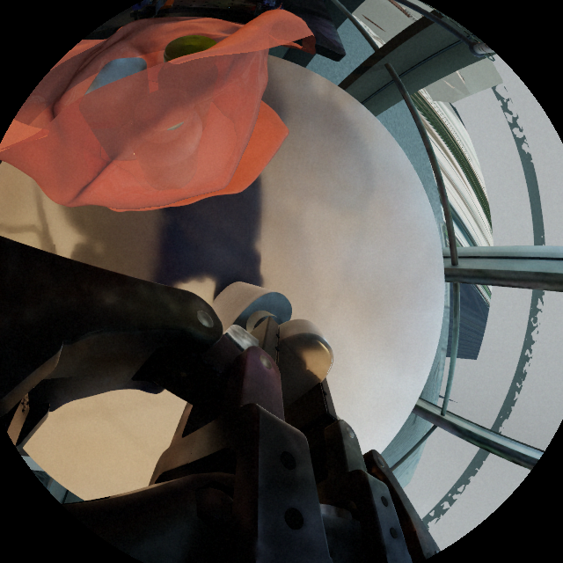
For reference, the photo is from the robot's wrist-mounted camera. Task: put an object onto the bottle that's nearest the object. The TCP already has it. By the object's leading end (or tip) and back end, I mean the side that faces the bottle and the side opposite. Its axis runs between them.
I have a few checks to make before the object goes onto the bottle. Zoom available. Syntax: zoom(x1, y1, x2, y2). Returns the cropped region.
zoom(220, 290, 350, 420)
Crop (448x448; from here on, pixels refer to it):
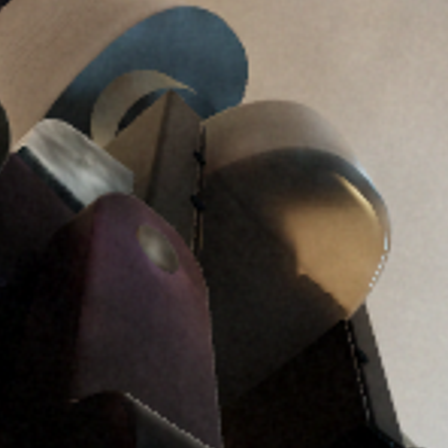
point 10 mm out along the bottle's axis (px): [194, 163]
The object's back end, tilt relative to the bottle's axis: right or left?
left
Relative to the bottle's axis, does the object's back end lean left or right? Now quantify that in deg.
22 deg left
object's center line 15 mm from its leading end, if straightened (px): [261, 275]
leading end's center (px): [212, 231]
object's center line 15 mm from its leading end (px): [216, 283]
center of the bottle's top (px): [169, 144]
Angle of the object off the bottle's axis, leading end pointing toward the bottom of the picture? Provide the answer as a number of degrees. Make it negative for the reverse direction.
-1
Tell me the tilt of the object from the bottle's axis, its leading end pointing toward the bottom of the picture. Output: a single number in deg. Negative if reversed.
-1
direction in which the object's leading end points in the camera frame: [-0.03, -0.09, 1.00]
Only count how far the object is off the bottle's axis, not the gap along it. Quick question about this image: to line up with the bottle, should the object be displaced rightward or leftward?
It should be displaced leftward.
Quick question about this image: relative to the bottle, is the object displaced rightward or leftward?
It's displaced rightward.
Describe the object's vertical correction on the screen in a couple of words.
Move it up
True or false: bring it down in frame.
False
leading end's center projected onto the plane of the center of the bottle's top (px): [177, 198]
